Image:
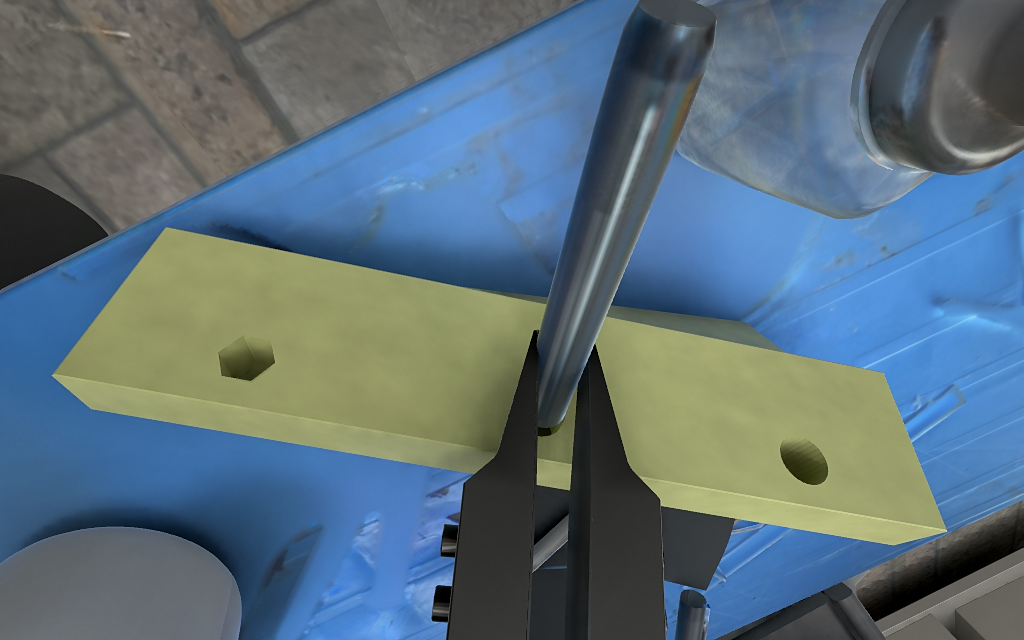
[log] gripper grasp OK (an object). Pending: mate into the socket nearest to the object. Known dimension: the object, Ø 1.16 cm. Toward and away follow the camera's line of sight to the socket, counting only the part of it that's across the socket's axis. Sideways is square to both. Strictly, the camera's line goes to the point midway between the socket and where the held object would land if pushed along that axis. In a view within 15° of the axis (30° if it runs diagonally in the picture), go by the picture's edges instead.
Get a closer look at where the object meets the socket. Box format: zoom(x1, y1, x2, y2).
zoom(480, 300, 670, 490)
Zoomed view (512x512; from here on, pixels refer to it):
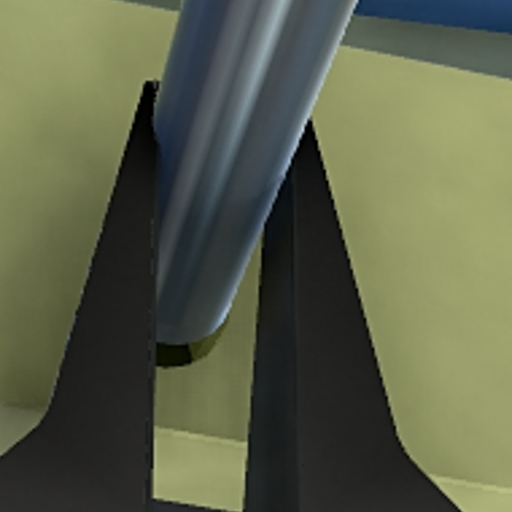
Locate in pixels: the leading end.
[170, 287]
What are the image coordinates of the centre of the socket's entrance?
[160, 299]
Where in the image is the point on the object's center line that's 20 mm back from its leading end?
[209, 170]
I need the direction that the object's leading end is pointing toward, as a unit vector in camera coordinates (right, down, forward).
[-0.11, 0.62, 0.78]
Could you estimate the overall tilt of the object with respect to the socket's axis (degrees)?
5
